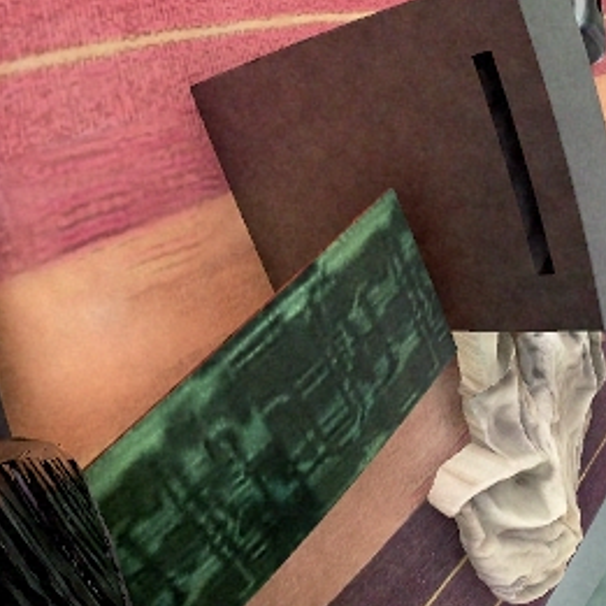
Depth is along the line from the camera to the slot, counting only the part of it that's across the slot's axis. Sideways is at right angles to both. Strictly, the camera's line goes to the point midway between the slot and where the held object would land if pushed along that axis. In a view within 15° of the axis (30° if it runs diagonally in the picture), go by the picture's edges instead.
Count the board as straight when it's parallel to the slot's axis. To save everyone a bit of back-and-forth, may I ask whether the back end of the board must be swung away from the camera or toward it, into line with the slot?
Toward
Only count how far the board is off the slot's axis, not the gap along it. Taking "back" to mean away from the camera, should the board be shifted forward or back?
forward
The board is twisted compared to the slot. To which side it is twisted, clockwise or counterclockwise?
Clockwise
